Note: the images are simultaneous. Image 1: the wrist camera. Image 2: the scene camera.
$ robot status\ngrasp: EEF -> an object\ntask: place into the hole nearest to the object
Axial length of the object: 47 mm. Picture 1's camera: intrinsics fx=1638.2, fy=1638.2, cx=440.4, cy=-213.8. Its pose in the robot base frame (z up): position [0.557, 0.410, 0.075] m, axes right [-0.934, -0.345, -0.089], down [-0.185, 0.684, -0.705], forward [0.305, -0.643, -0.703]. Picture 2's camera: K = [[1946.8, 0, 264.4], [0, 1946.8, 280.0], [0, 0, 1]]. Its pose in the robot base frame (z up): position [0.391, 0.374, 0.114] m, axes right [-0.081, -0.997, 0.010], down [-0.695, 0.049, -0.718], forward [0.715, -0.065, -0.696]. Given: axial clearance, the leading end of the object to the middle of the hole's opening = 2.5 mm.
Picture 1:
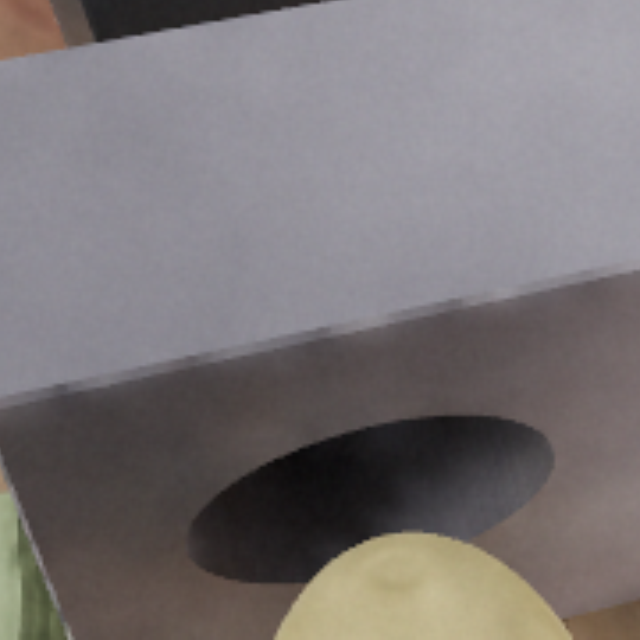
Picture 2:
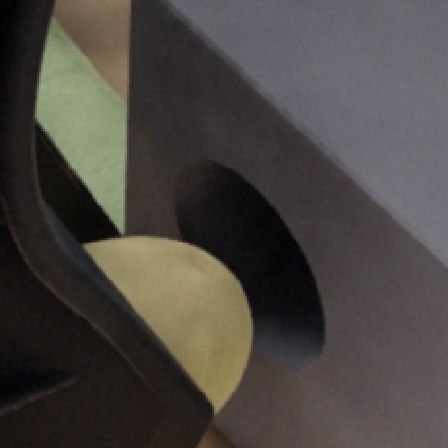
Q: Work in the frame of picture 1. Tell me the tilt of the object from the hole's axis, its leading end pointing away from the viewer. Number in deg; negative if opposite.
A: 2.9
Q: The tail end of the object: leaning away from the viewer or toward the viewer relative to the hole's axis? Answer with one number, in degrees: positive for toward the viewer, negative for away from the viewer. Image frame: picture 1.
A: 2.9
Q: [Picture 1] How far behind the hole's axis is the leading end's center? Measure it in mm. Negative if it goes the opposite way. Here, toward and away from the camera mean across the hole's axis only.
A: 4
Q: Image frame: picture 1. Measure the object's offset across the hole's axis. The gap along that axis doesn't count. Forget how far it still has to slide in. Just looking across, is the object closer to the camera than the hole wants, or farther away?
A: farther away
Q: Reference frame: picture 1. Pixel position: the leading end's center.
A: (382, 546)
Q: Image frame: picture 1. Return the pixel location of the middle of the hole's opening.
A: (373, 504)
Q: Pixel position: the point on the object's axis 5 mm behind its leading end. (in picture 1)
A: (394, 598)
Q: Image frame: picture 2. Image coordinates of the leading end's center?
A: (233, 290)
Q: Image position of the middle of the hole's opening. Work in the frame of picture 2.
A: (247, 264)
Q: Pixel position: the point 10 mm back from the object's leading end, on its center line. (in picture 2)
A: (179, 318)
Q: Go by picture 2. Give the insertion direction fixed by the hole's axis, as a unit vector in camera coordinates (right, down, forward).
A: [0.78, -0.43, 0.45]
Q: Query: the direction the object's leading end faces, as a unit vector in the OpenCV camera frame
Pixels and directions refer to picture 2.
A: [0.77, -0.40, 0.49]
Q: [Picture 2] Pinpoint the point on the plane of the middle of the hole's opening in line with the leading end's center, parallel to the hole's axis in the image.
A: (246, 283)
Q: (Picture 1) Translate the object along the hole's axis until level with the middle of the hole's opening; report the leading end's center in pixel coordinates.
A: (377, 521)
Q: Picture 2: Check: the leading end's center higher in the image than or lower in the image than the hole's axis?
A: lower
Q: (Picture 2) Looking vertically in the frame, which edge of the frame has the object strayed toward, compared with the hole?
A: The bottom edge
